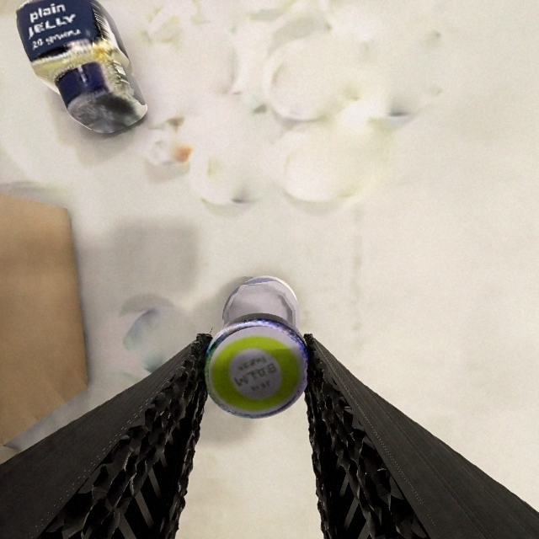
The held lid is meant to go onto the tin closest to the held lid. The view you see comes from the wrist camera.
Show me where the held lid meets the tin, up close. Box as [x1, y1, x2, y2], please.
[130, 260, 340, 470]
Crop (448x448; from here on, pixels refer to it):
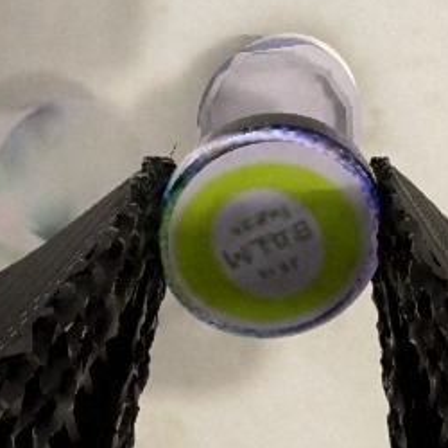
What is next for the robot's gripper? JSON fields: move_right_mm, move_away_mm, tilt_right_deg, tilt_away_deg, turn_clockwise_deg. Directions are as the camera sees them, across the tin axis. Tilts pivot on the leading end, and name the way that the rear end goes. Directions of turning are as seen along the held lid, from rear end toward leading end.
{"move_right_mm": -4.4, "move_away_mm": -10.2, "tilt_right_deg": -7, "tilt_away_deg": -5, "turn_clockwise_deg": 0}
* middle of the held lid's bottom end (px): (271, 217)
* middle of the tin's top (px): (275, 130)
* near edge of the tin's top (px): (299, 55)
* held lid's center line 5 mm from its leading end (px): (270, 233)
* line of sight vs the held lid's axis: 32°
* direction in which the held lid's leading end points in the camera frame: [-0.02, -0.17, 0.99]
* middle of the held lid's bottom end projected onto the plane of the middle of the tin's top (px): (281, 178)
